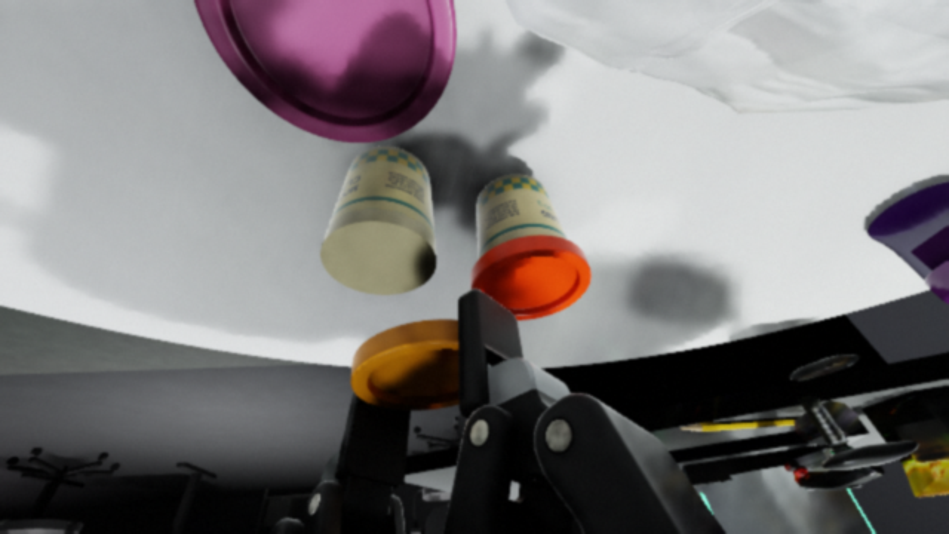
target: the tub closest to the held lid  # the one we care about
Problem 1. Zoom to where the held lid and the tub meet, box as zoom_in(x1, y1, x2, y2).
zoom_in(240, 30, 620, 410)
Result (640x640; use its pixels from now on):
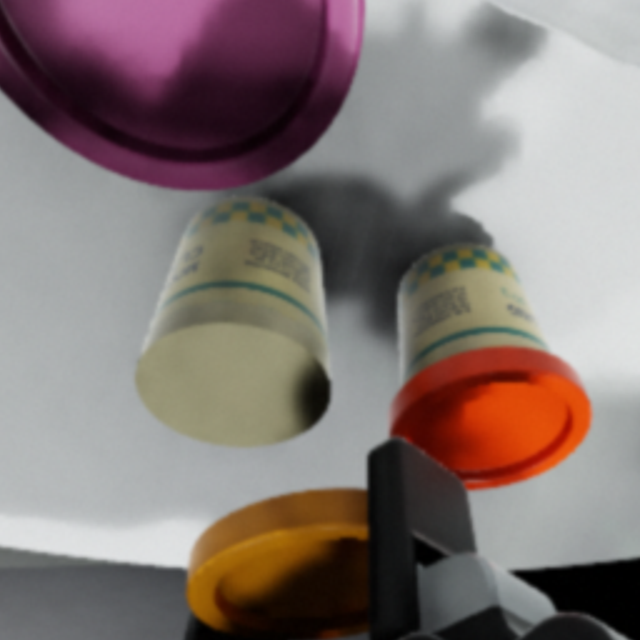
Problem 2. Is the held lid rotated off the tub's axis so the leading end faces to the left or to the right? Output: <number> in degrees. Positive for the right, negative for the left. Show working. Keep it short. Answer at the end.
Leading end at [323, 558]
10 mm back along its center line: [327, 607]
If it were straight, that would be at [323, 608]
The difference has a component of 3.3 px to the right
At about 5.33 px/mm, that's 3.3 / 5.33 = 0.6 mm
Its rear end leans asin(0.6 / 10) = 3° that way, so its leading end points to the left
Final answer: -3
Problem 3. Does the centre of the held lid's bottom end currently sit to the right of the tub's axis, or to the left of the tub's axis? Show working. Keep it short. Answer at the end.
Leading end at [323, 558], tub at [236, 392]
Gap along the axis ≈ 37.8 mm
Pushed straight on, it lands at [323, 410]
Its miss has a component of 87.6 px to the right
Scale that way ≈ 4.37 px/mm
Offset = 87.6 / 4.37 = 20.0 mm
Final answer: right
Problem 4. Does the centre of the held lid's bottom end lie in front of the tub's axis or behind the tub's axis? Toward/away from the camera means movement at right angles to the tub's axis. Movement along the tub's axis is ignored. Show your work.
Leading end at [323, 558], tub at [236, 392]
Gap along the axis ≈ 37.8 mm
Pushed straight on, it lands at [323, 410]
Its miss has a component of 12.9 px away from the viewer
Scale that way ≈ 2.73 px/mm
Offset = 12.9 / 2.73 = 4.7 mm
Final answer: behind
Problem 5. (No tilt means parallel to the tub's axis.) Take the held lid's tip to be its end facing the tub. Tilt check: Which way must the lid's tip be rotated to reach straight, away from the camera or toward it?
The tip must be rotated 2° toward the camera.
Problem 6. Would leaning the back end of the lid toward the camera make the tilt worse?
Yes
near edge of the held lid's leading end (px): [336, 488]
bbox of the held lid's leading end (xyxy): [188, 488, 448, 610]
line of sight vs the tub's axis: 50°
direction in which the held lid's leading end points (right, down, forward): [-0.14, -0.75, 0.65]
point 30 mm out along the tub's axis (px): [222, 510]
